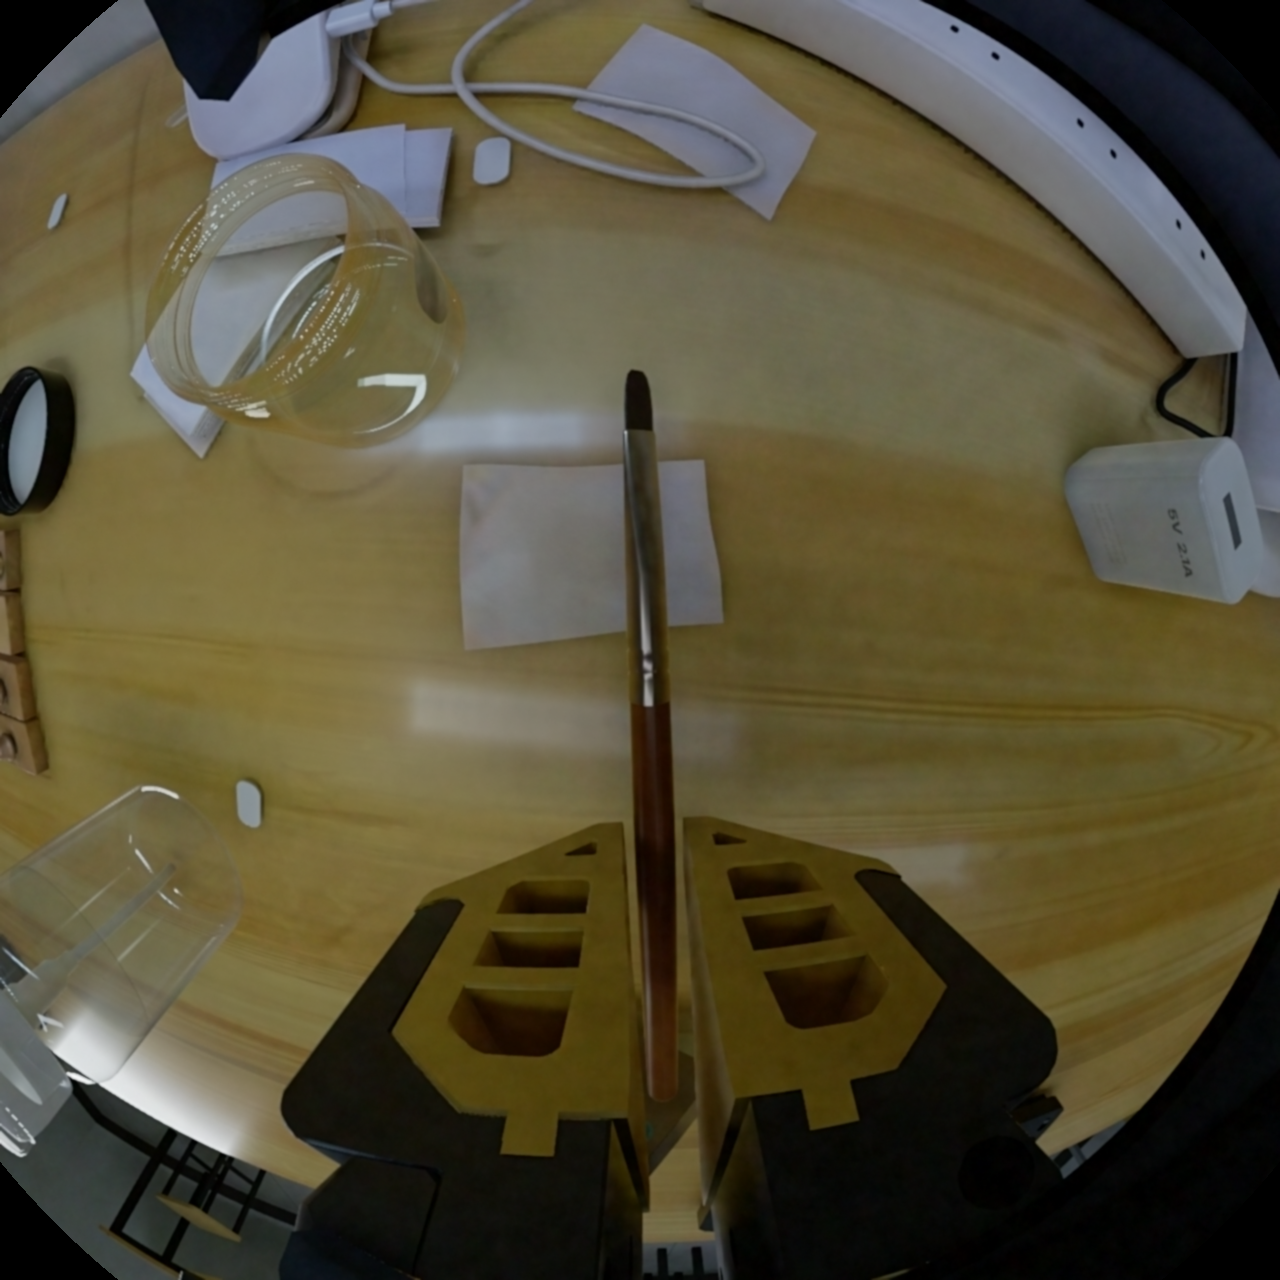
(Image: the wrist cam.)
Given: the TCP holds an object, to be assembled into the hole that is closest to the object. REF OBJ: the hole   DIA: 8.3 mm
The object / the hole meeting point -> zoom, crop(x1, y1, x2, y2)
crop(570, 1010, 730, 1170)
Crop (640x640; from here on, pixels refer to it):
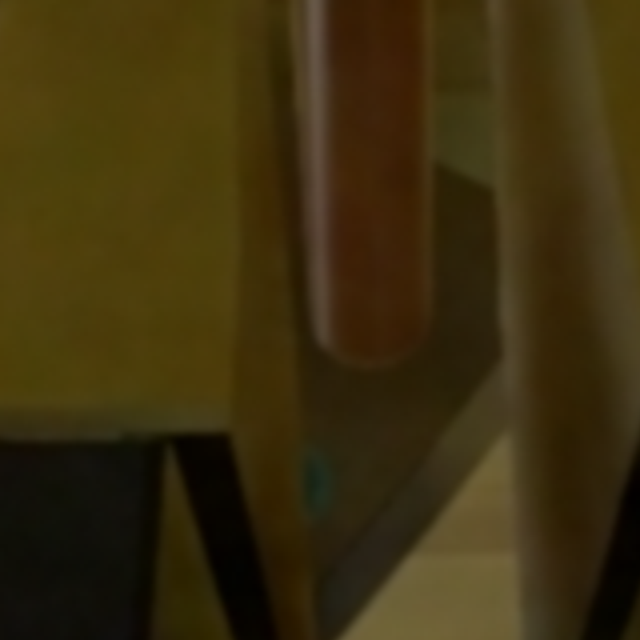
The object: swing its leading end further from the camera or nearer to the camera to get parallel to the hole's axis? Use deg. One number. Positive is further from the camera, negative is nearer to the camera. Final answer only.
-5
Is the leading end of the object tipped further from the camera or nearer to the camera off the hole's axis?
Further
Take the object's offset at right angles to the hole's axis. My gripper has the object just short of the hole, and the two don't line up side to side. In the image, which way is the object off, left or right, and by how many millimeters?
Right, 4 mm
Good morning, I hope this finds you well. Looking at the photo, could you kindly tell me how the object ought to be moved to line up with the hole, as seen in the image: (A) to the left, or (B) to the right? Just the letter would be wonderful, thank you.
A
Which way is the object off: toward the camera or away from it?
Away from the camera, 3 mm.
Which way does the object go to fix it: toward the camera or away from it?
Toward the camera, 3 mm.
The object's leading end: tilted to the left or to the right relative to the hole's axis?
Right
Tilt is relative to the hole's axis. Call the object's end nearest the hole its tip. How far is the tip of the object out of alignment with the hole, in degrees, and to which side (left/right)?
8 degrees, right
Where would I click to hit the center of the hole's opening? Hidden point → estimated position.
(260, 483)
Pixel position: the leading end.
(371, 333)
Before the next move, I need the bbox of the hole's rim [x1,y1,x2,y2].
[197, 434, 322, 532]
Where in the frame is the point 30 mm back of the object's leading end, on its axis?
(363, 75)
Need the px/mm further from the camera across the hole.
11.6
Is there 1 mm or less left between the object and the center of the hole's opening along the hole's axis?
No
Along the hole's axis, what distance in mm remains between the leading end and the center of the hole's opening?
19 mm
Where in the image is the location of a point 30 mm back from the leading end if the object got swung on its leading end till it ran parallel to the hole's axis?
(448, 52)
